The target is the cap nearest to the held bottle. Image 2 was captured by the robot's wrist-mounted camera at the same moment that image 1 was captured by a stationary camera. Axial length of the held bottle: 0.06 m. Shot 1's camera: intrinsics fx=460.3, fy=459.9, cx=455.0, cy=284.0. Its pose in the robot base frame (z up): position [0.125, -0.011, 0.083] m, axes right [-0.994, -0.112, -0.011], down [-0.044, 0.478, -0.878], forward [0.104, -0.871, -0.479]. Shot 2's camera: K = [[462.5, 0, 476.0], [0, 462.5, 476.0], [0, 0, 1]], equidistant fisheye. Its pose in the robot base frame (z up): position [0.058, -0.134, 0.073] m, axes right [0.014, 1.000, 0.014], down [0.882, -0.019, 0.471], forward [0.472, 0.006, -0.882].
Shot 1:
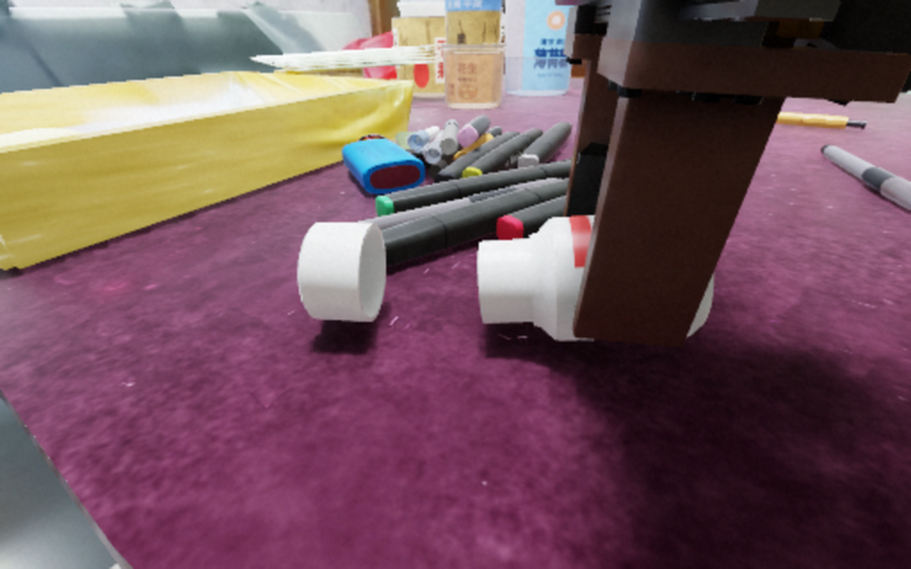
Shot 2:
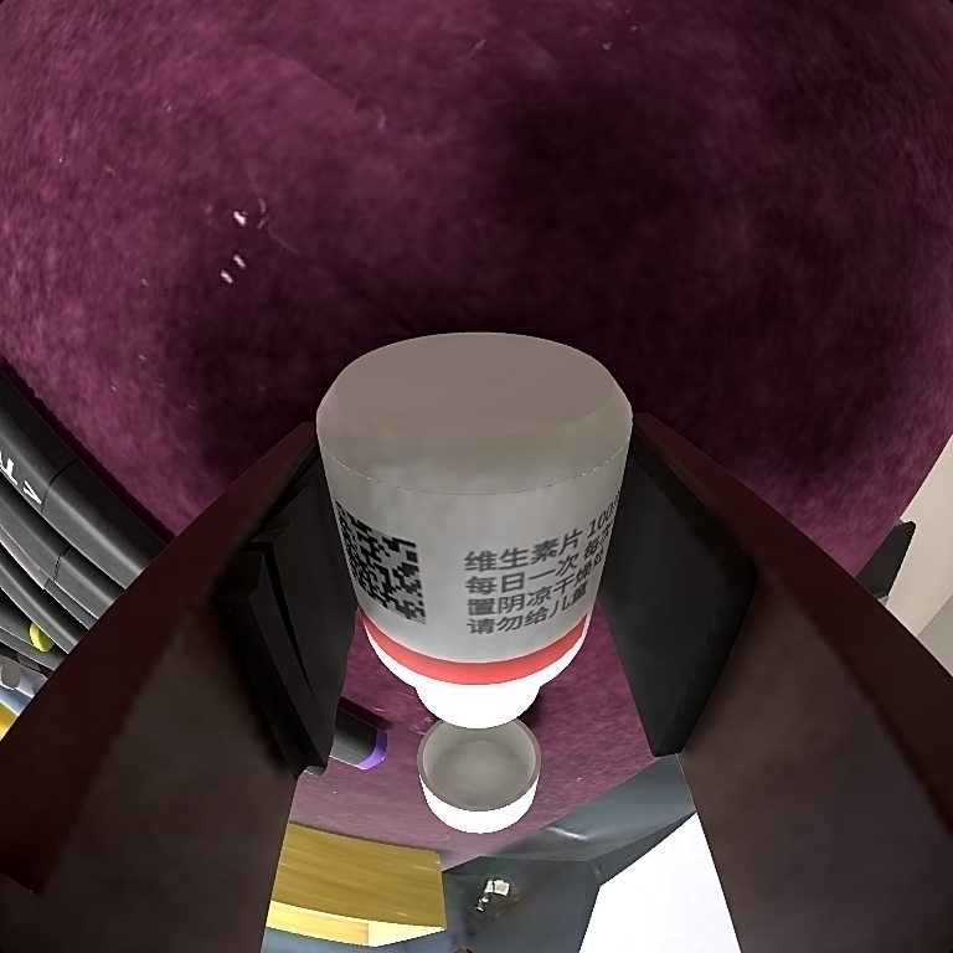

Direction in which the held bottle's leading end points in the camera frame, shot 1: [-0.99, 0.04, 0.15]
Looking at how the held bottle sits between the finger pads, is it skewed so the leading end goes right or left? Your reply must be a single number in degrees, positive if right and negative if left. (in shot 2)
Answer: 0
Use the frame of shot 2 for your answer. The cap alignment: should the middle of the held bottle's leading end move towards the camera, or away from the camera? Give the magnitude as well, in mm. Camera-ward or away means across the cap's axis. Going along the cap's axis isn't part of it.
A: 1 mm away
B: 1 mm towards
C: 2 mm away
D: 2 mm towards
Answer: D
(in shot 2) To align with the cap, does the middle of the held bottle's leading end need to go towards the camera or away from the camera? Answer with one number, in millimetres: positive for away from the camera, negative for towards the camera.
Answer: -2
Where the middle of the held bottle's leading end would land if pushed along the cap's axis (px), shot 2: x=479, y=751
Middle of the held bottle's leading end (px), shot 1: x=482, y=282
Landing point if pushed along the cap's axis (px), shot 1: x=373, y=277
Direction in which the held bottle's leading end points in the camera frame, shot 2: [0.01, 0.83, 0.56]
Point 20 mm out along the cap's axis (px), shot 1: x=437, y=275
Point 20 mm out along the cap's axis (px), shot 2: x=478, y=715
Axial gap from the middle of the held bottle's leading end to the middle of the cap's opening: 34 mm
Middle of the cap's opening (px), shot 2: x=479, y=756
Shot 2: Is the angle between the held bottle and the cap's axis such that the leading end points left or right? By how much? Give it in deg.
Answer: 0°
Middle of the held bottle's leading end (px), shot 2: x=477, y=671
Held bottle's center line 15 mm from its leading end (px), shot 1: x=532, y=280
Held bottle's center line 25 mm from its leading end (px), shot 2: x=476, y=586
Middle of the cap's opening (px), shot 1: x=373, y=272
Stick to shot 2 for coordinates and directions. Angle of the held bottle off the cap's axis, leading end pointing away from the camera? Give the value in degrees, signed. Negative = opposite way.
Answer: 6
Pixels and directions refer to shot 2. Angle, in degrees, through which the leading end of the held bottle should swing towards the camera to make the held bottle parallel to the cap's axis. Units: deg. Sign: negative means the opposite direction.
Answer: 6
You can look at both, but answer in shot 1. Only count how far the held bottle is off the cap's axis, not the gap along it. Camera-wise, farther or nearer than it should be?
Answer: Farther
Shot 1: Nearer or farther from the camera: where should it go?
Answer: nearer
